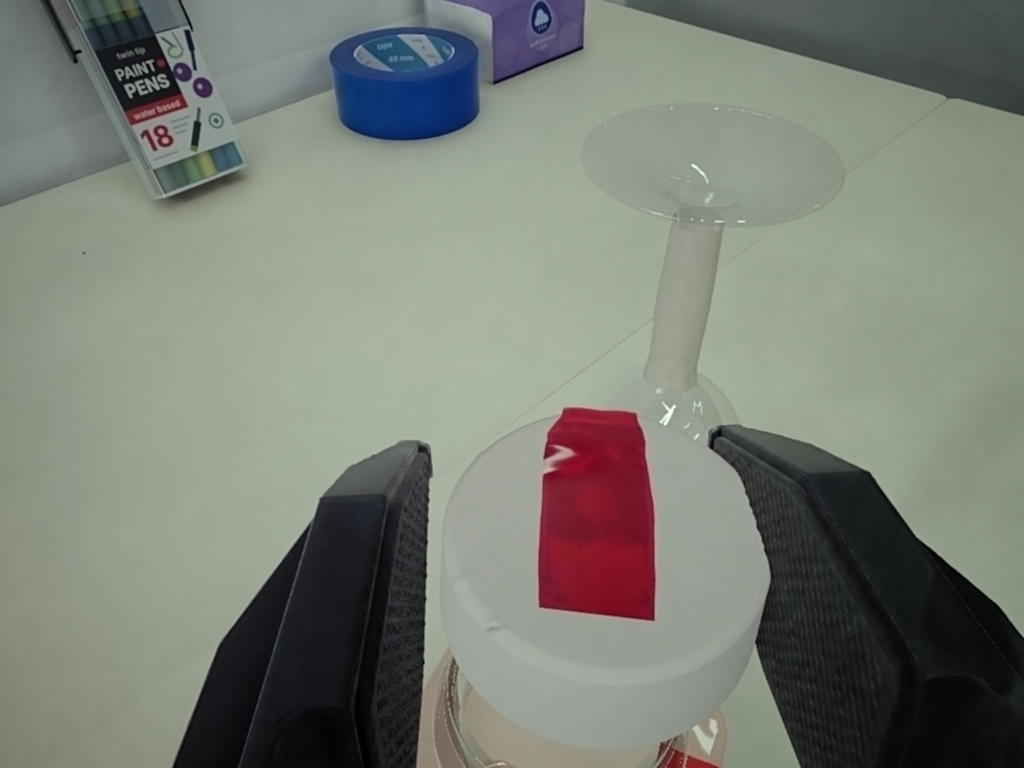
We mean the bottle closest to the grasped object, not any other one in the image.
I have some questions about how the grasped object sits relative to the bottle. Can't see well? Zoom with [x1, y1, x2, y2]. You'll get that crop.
[340, 198, 910, 768]
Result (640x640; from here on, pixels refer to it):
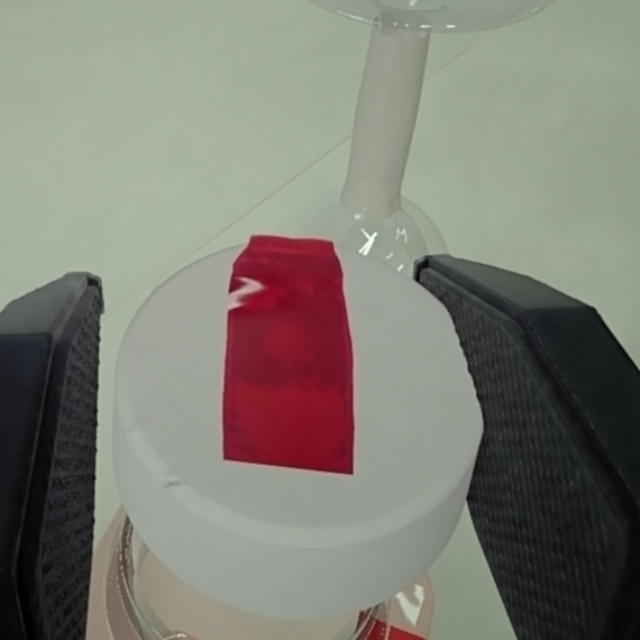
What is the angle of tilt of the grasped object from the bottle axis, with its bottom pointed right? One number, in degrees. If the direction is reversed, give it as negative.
0
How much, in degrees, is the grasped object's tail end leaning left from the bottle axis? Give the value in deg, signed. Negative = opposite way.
0
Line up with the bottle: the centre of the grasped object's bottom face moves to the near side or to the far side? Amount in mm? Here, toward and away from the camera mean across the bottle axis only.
far side, 0.2 mm
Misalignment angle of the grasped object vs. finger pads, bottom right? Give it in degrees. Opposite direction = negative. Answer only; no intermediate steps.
-1
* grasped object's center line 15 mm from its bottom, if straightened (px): [298, 359]
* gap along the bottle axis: 24.2 mm
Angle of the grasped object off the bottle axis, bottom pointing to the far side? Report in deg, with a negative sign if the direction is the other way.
1
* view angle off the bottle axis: 27 degrees
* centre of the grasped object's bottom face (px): [288, 440]
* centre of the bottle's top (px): [251, 536]
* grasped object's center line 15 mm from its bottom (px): [298, 361]
